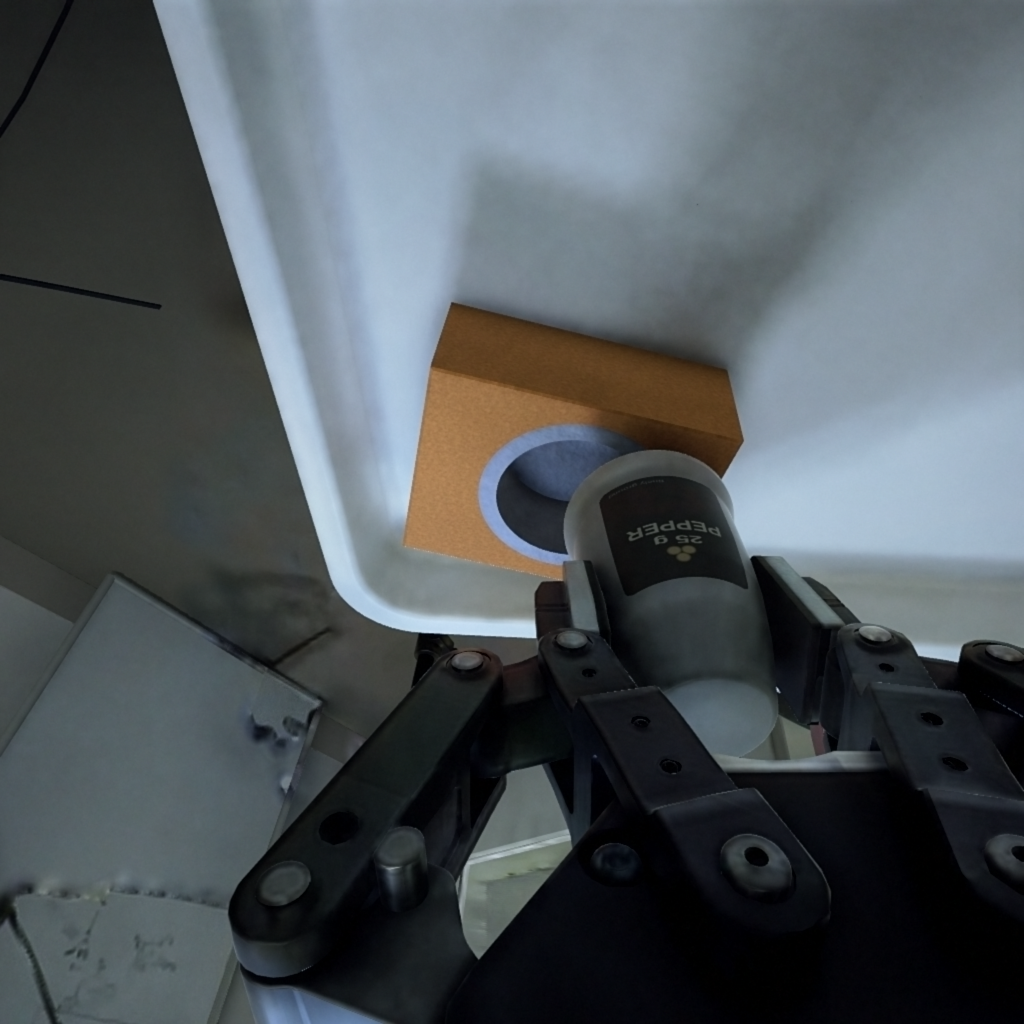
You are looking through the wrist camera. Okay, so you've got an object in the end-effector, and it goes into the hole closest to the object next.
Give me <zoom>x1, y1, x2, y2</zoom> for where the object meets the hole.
<zoom>310, 270, 900, 860</zoom>
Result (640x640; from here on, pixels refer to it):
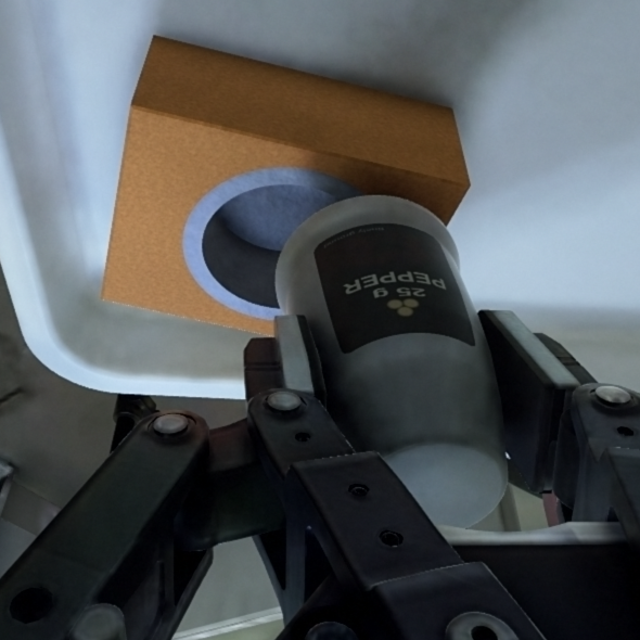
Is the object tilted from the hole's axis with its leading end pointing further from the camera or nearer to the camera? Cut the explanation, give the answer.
further
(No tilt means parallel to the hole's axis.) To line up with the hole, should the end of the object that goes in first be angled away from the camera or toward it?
toward
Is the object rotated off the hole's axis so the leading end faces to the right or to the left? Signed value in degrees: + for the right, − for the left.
-6.5
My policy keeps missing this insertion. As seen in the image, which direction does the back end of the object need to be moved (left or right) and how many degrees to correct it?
Left, 6.5 degrees
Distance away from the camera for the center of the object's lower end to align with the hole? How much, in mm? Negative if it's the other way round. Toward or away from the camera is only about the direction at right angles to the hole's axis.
5.9
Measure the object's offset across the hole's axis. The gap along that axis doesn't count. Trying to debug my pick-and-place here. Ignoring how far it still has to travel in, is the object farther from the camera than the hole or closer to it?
Closer
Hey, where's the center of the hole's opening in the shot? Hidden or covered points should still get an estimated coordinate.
[285, 251]
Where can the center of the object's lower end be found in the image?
[365, 273]
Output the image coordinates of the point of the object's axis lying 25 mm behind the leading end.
[383, 335]
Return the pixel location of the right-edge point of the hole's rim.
[371, 250]
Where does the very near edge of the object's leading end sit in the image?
[365, 193]
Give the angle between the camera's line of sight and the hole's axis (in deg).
42.9
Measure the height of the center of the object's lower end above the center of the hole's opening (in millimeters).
15.1
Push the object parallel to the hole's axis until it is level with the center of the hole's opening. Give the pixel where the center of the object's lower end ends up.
[362, 234]
